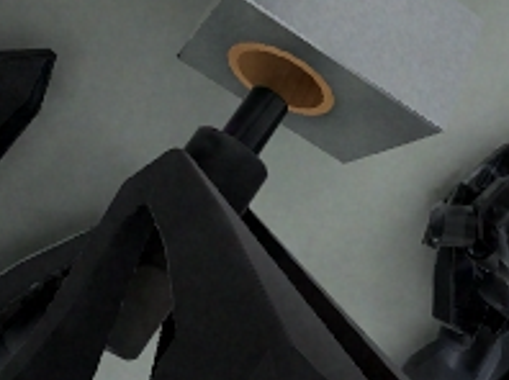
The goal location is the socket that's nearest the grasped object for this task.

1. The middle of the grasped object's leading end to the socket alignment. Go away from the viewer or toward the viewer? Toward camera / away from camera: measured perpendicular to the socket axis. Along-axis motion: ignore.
away
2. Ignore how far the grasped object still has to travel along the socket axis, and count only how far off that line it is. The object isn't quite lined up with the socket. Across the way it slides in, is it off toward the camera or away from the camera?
toward
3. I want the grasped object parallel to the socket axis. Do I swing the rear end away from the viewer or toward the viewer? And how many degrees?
toward, 6 degrees
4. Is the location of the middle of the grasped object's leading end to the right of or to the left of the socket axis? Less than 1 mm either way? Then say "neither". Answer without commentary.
neither
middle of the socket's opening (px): (280, 80)
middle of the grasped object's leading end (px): (271, 97)
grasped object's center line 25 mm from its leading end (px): (203, 194)
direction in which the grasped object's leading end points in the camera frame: [0.53, -0.78, 0.35]
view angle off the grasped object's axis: 72 degrees
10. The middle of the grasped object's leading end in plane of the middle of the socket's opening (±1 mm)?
no
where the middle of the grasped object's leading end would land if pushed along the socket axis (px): (282, 76)
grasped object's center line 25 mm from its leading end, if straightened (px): (218, 200)
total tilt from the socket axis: 9 degrees
